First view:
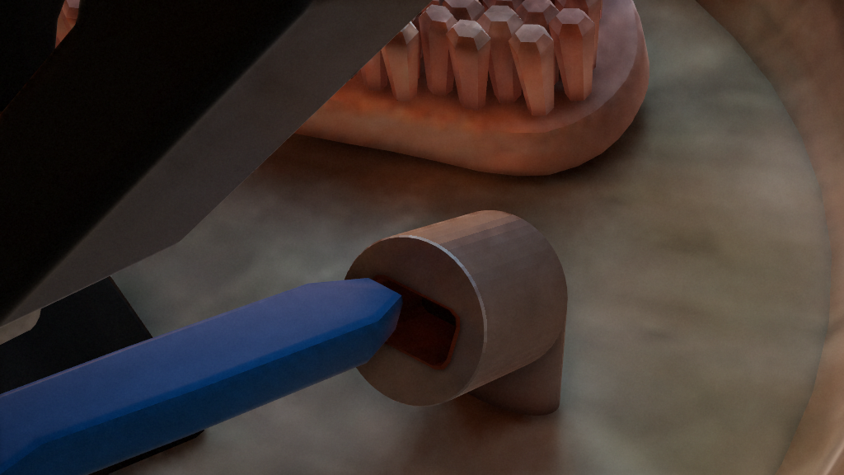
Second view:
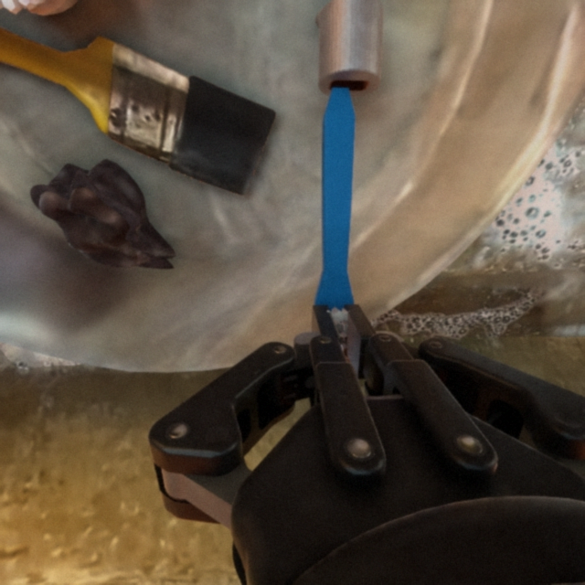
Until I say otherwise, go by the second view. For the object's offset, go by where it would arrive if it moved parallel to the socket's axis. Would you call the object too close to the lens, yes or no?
Yes

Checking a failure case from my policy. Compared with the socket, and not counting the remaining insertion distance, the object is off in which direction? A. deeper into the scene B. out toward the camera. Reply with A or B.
B

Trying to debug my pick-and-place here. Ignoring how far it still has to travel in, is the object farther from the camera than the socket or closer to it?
Closer

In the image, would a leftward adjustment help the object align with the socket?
No
